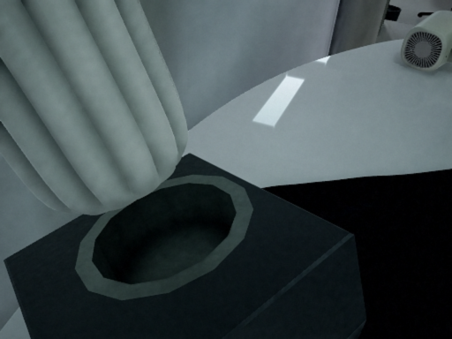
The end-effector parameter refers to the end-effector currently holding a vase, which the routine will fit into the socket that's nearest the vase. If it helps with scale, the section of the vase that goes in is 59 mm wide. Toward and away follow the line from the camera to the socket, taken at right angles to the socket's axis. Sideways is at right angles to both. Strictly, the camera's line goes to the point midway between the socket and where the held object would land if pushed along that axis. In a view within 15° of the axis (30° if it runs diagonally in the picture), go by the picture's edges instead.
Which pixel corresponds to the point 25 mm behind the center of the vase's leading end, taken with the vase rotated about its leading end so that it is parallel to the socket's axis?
(95, 111)
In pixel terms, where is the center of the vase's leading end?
(125, 174)
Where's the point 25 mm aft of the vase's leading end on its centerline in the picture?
(90, 113)
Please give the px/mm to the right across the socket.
2.6
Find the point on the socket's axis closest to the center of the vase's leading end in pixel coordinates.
(137, 167)
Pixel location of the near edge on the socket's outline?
(185, 271)
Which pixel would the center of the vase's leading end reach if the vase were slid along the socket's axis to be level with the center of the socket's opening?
(152, 233)
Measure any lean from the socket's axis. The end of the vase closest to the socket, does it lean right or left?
It leans right.
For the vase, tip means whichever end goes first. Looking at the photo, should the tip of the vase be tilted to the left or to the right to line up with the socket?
To the left.
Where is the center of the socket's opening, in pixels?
(163, 226)
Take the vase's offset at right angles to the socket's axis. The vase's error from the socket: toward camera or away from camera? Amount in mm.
Toward camera, 1.4 mm.
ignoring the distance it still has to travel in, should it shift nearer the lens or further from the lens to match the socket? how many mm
further from the lens, 1.4 mm
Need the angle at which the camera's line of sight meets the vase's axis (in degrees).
65.0
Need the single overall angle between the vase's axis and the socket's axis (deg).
4.3
